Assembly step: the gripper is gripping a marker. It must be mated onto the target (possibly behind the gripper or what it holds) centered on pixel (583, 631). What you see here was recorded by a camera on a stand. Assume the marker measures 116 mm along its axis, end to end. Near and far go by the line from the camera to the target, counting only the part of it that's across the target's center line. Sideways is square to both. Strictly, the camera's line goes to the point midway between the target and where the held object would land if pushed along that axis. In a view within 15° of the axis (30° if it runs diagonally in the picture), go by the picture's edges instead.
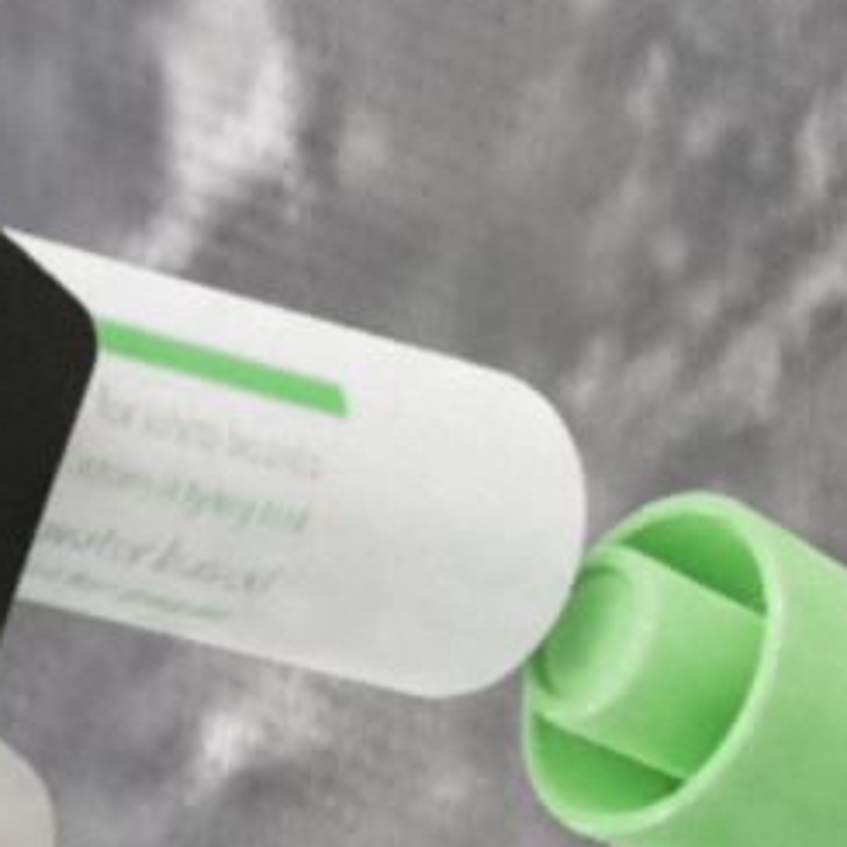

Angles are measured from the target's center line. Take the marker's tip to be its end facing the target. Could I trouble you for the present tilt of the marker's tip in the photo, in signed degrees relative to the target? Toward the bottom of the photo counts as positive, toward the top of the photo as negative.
-7°
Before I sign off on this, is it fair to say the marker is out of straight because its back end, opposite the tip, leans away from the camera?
No
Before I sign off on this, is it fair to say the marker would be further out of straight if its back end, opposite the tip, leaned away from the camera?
No
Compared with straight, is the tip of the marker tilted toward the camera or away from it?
The tip is tilted 10° away from the camera.
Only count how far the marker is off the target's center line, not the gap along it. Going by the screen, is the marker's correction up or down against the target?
The correction is down on the screen.
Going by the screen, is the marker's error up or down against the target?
The error is up on the screen.
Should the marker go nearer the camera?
Yes
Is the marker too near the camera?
No
